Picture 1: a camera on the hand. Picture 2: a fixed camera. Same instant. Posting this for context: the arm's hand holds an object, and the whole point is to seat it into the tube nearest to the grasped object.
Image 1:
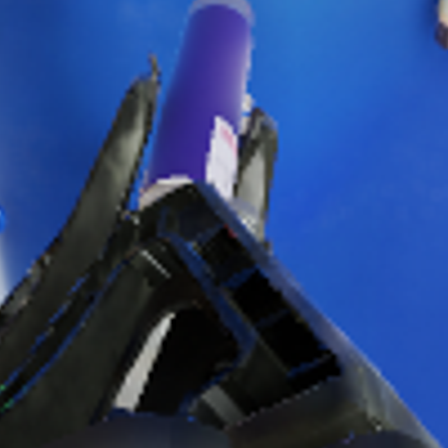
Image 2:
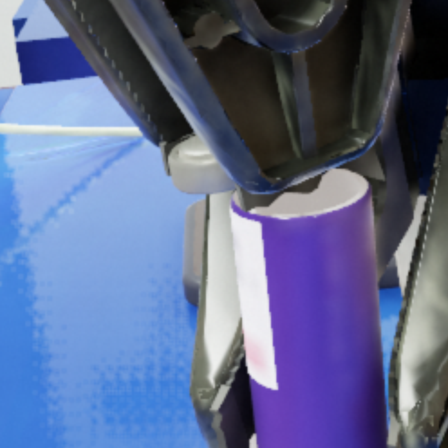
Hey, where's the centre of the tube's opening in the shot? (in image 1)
(182, 213)

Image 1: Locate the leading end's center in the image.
(230, 221)

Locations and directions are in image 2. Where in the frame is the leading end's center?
(221, 176)

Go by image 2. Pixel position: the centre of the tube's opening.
(300, 192)

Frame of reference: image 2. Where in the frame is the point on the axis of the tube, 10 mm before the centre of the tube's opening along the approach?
(289, 85)

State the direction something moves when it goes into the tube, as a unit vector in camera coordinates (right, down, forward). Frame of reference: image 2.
[0.14, 0.89, 0.43]

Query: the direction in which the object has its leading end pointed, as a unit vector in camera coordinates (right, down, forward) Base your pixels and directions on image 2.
[0.21, 0.89, 0.41]

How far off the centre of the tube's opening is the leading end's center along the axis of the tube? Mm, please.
2.4 mm

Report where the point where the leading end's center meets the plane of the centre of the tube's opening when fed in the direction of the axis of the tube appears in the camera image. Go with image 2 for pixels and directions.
(224, 201)

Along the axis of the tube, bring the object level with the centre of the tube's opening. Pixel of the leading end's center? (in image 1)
(231, 211)

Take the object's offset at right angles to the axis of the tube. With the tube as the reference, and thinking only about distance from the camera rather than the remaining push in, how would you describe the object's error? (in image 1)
Closer to the camera than the target

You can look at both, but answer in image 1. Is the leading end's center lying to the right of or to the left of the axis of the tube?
right

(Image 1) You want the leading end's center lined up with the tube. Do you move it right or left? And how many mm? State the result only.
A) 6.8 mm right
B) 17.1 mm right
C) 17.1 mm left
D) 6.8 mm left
D

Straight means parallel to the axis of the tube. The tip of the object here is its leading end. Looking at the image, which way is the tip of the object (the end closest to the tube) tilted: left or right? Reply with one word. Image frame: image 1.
left

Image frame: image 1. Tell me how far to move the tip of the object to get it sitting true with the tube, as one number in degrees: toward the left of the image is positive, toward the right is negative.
-4°
